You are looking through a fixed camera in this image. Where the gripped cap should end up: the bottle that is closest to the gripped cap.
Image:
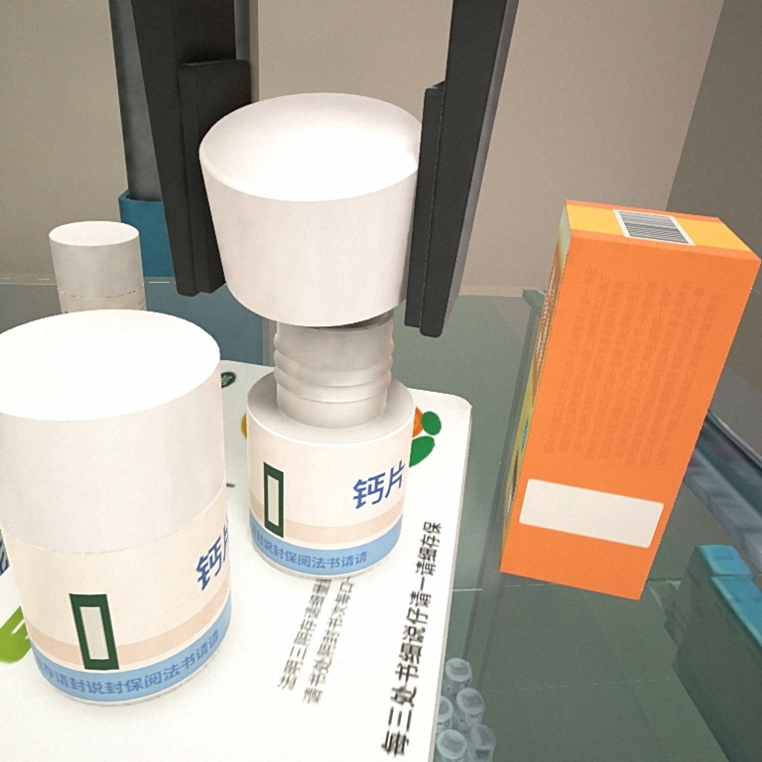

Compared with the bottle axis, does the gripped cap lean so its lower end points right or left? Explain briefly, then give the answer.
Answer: Lower end at [325, 263]
20 mm back along its center line: [318, 171]
If it were straight, that would be at [329, 161]
The difference has a component of 10.0 px left
At about 5.42 px/mm, that's 10.0 / 5.42 = 1.8 mm
Its tail end leans asin(1.8 / 20) = 5° that way, so its lower end points right
Answer: Right
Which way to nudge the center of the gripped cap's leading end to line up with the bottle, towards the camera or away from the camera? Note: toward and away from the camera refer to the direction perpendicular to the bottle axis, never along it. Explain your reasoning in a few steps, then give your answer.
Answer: Lower end at [325, 263], bottle at [335, 307]
Gap along the axis ≈ 12.5 mm
Pushed straight on, it lands at [323, 320]
Its miss has a component of 13.5 px towards the camera
Scale that way ≈ 1.76 px/mm
Offset = 13.5 / 1.76 = 7.7 mm
Answer: Away
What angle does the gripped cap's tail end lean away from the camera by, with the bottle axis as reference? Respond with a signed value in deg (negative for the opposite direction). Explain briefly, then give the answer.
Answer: If it were straight, the gripped cap would be seen about 72° from end-on
It's seen about 55° from end-on
Its tail end leans 72 - 55 = 17° towards the camera, so its lower end points away from the camera
Answer: -17
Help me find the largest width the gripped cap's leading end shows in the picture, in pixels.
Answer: 199 px
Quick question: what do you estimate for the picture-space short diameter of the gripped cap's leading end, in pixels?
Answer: 116 px
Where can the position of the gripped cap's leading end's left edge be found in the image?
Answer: [225, 265]
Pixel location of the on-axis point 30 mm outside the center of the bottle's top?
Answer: [342, 168]
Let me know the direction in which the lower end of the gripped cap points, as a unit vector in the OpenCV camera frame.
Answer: [0.00, 0.71, 0.71]
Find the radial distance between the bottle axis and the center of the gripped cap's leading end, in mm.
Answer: 8.1 mm
